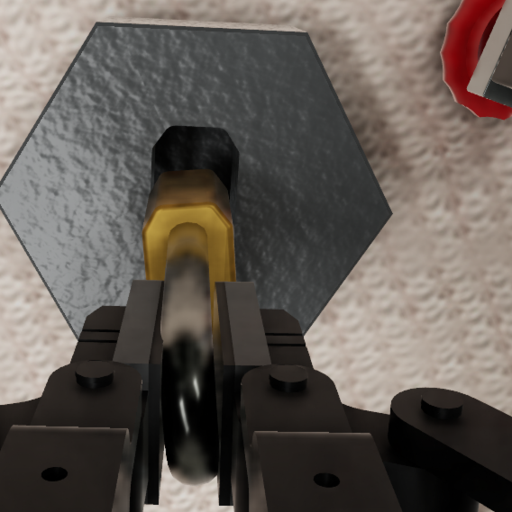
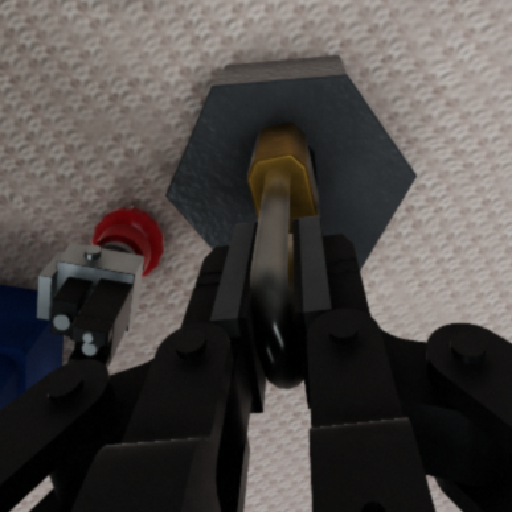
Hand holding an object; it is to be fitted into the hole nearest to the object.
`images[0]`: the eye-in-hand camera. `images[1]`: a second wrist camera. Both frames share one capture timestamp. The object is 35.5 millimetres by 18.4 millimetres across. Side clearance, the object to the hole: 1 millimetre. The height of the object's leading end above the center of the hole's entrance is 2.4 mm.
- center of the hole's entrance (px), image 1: [192, 205]
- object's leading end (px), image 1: [191, 242]
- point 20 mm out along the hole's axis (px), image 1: [193, 227]
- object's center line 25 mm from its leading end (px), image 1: [191, 277]
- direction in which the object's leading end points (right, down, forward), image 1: [0.00, -0.28, 0.96]
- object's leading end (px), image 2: [287, 169]
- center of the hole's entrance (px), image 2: [290, 186]
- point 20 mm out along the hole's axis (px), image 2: [289, 213]
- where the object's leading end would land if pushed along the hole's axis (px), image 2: [287, 166]
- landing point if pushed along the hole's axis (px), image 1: [191, 239]

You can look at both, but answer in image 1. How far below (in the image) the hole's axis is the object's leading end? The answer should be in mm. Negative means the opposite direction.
+8.4

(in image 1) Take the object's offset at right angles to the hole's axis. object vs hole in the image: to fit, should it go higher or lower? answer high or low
high

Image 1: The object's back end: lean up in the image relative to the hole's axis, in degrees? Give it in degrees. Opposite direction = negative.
-1

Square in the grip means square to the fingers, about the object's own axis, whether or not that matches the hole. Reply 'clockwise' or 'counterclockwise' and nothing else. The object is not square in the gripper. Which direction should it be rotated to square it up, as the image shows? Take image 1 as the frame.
clockwise

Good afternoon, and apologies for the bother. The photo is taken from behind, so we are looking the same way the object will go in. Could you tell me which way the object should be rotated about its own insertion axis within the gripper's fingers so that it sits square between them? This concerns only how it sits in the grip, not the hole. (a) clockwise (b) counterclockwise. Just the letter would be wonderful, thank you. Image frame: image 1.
a

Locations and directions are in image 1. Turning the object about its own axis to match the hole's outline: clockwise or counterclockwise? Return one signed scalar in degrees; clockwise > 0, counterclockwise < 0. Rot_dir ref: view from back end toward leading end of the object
+7
